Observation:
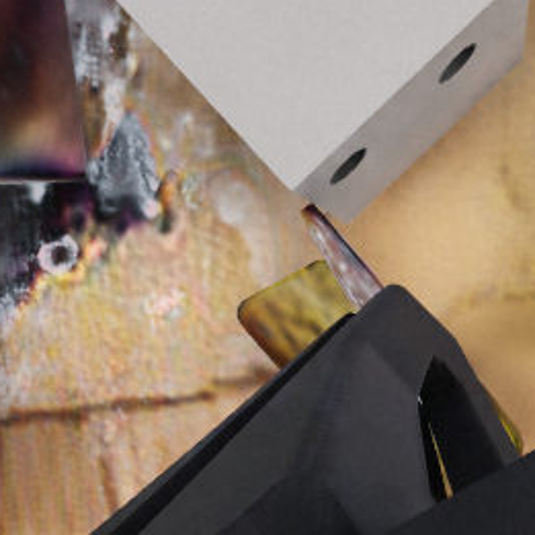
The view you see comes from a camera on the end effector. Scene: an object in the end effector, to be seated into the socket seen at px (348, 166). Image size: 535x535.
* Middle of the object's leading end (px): [304, 206]
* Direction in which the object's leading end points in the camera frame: [-0.58, -0.81, -0.01]
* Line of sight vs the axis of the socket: 75°
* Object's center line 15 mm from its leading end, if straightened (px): [373, 281]
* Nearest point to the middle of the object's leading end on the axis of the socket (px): [353, 171]
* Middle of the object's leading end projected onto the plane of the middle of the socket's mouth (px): [300, 201]
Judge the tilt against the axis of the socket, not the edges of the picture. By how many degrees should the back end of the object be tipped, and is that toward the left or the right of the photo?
7°, toward the right.
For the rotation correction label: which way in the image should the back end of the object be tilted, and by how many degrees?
Right, 7°
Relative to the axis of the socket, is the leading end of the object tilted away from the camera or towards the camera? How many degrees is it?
Towards, 9°
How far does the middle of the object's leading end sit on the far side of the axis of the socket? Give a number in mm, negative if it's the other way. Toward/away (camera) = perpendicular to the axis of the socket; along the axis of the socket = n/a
-3.7
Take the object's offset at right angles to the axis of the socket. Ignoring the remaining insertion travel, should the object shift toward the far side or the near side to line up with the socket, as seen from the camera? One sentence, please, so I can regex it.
It should shift toward the far side.
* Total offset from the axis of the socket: 9.6 mm
